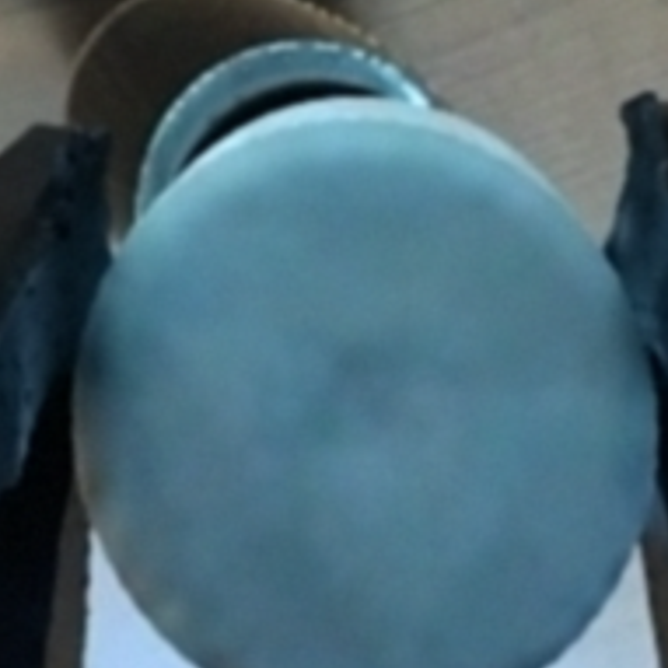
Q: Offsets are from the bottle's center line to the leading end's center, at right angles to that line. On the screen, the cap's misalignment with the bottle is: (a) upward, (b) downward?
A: (b) downward
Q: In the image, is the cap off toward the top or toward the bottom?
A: Bottom
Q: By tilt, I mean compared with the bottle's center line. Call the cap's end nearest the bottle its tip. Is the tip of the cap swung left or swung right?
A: It's swung right.
